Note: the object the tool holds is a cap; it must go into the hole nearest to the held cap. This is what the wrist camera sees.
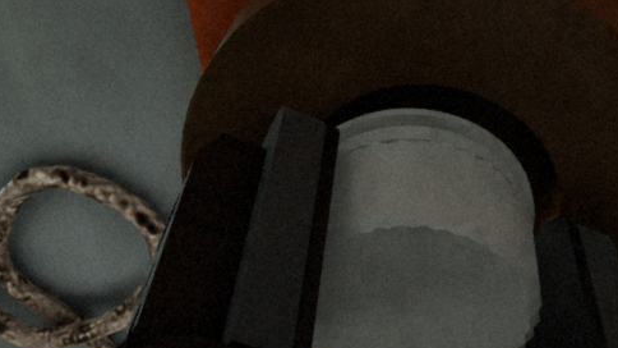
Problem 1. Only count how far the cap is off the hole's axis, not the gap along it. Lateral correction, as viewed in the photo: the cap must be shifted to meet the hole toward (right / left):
Right

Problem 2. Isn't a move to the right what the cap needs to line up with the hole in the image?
Yes

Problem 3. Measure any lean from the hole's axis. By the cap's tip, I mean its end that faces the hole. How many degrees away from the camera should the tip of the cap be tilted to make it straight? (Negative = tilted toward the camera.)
2°

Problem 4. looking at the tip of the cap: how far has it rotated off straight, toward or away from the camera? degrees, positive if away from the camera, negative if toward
-2°

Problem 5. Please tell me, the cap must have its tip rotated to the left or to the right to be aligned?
To the right.

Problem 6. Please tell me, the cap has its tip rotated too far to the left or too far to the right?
Too far to the left.

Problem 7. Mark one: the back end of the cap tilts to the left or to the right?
right
